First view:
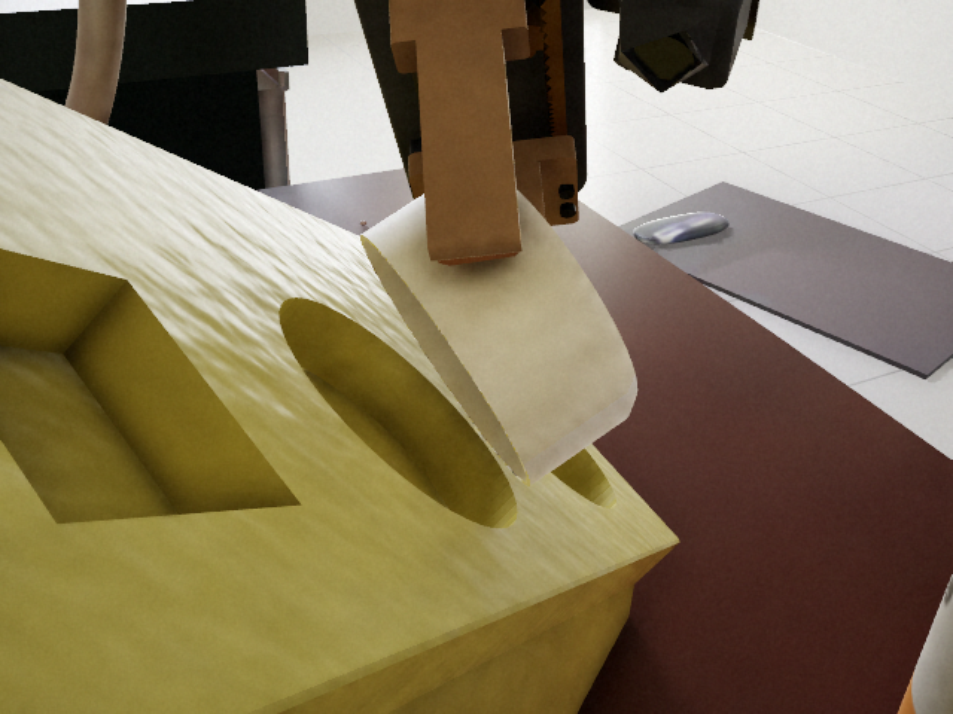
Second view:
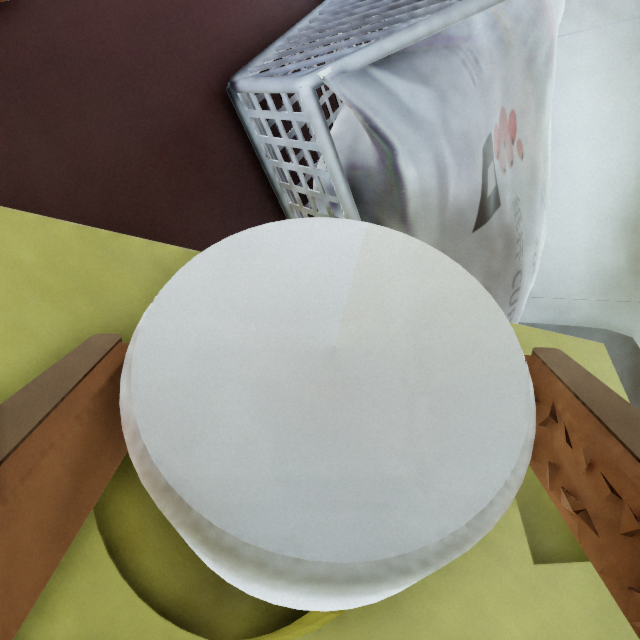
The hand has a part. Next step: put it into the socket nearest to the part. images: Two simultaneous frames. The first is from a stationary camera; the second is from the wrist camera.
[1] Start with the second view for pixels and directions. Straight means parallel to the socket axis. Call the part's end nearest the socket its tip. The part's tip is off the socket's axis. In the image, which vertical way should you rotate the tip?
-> Up

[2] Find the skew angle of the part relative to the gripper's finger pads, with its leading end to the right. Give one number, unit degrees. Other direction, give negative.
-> -2.4

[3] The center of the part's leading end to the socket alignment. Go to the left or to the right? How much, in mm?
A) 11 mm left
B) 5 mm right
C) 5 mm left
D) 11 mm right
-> C

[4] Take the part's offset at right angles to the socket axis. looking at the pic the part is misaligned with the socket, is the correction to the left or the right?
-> to the left

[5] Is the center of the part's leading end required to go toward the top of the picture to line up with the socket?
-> no

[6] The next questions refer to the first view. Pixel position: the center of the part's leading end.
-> [443, 362]

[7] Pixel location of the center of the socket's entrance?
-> [403, 408]

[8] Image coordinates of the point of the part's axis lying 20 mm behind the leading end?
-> [538, 297]

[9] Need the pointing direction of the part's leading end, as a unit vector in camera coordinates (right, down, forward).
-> [-0.82, 0.56, -0.11]

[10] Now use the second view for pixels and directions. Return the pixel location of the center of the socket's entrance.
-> [267, 450]

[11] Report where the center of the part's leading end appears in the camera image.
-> [321, 424]

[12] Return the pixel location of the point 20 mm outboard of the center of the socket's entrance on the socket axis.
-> [312, 412]

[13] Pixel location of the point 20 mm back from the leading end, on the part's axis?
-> [332, 359]

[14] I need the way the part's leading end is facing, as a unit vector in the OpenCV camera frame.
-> [-0.07, 0.60, 0.79]

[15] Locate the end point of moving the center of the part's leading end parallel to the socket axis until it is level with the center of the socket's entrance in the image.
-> [293, 445]

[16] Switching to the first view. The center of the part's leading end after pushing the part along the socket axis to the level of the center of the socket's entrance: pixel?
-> [395, 412]

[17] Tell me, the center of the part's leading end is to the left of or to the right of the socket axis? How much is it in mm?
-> left, 1 mm

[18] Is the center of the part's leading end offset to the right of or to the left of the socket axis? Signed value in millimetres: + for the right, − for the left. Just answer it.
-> -1

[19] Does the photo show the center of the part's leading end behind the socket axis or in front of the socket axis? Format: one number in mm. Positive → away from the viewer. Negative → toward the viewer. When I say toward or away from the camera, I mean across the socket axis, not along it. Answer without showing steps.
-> -5

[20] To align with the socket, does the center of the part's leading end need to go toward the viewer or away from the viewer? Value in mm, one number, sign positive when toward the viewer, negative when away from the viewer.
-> -5
